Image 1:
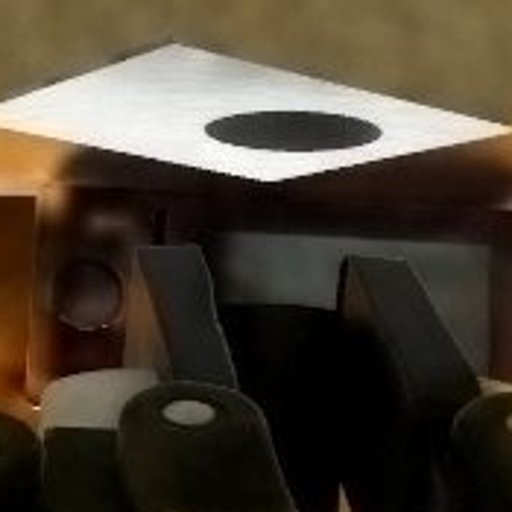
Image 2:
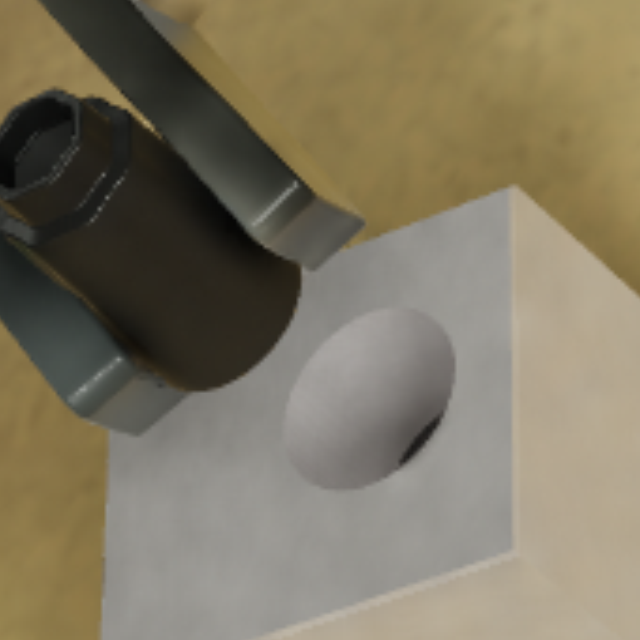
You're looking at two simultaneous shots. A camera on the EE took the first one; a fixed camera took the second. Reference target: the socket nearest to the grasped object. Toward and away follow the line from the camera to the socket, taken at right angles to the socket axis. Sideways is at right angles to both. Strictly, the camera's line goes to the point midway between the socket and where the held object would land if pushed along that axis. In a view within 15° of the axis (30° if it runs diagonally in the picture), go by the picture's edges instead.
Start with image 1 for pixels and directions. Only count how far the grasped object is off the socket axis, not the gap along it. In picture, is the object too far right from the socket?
No

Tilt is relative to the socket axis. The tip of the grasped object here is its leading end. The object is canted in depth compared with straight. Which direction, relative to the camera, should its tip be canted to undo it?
Toward the camera

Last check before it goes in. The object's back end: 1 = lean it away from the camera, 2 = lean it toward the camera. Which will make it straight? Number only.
1
